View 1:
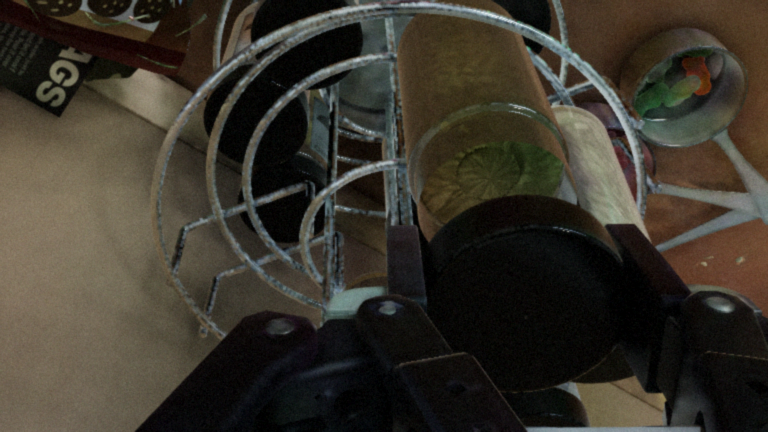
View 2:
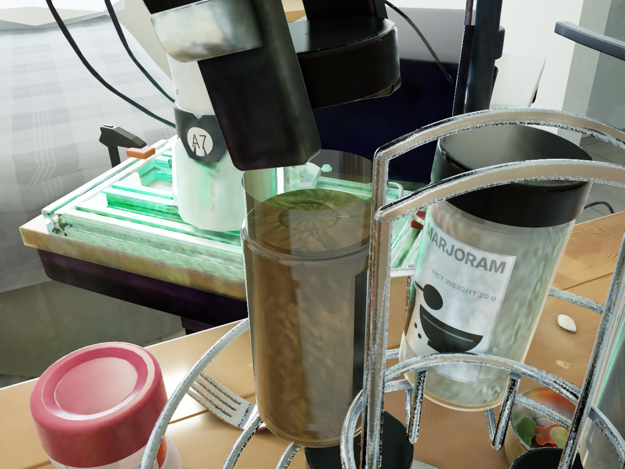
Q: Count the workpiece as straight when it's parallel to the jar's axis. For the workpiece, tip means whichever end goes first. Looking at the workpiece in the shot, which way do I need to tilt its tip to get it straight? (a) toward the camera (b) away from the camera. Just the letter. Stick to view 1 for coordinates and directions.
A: a

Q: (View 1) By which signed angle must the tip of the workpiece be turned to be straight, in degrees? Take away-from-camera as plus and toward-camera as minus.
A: -7°
